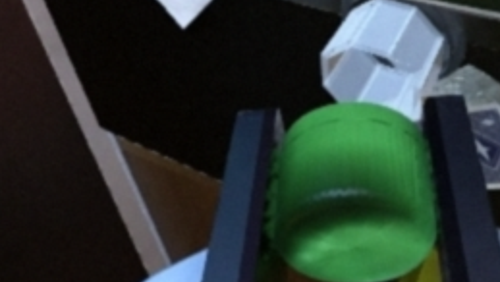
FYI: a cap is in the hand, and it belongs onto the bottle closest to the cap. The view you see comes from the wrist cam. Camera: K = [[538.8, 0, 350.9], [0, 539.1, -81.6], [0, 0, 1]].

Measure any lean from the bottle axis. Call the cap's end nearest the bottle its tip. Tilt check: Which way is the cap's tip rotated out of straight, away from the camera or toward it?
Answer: The tip is rotated 9° away from the camera.
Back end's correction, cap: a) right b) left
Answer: b
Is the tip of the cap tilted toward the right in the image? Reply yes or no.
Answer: no
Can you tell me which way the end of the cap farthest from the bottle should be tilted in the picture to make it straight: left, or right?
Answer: Left
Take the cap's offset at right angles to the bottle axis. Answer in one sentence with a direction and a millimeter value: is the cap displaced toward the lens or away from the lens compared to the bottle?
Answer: It is displaced 10.3 mm away from the lens.
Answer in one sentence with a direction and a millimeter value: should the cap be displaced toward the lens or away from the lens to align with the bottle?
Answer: It should be displaced 10.3 mm toward the lens.
